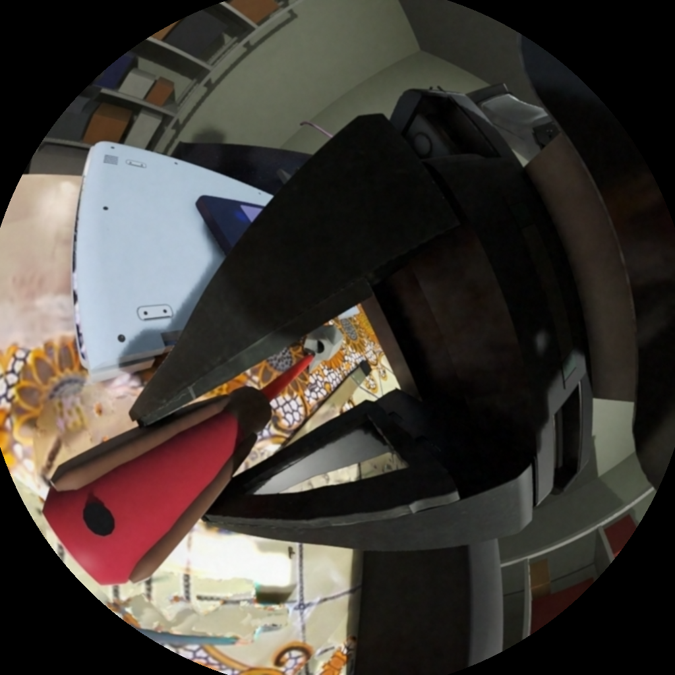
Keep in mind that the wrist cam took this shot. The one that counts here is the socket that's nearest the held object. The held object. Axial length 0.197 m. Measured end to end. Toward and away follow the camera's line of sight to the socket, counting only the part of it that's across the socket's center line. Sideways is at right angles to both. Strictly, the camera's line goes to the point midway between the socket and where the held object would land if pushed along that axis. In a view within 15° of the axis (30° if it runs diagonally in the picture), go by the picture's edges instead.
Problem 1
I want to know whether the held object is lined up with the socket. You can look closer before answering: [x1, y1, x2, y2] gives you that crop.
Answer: [260, 290, 360, 390]
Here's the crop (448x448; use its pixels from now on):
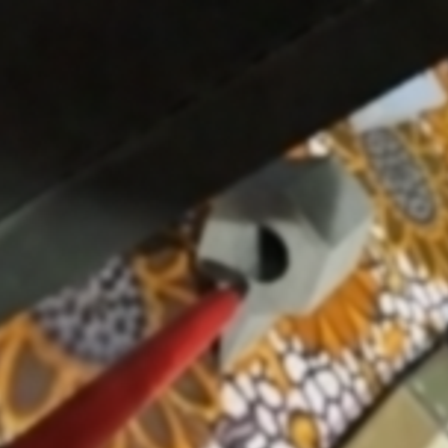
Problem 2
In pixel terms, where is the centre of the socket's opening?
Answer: [261, 254]
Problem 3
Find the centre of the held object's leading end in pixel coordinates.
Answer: [246, 284]
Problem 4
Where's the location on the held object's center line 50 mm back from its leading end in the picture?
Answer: [156, 351]
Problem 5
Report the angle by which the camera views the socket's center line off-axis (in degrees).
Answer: 32 degrees
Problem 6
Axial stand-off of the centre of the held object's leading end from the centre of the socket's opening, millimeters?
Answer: 1.5 mm
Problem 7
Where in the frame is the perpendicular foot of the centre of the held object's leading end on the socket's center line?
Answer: [257, 257]
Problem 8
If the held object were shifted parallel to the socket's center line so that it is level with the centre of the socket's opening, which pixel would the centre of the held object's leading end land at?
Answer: [250, 281]
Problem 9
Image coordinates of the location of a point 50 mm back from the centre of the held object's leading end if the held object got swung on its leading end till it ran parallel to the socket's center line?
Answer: [105, 401]
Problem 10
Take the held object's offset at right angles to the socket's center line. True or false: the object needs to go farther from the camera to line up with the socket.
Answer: False
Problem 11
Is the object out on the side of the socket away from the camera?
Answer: Yes
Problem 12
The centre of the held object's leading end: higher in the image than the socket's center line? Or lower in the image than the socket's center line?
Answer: lower
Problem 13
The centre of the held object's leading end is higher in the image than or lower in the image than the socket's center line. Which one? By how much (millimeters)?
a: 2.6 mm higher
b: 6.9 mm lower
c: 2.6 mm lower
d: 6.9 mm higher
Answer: c
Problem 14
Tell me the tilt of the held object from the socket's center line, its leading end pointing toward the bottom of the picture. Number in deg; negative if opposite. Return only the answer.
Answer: 1
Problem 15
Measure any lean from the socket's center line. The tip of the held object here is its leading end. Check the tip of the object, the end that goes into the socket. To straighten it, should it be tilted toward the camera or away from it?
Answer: Toward the camera
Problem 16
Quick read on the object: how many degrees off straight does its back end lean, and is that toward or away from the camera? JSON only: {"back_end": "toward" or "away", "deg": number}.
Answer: {"back_end": "toward", "deg": 14}
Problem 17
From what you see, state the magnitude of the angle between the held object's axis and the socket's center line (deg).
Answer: 15 degrees
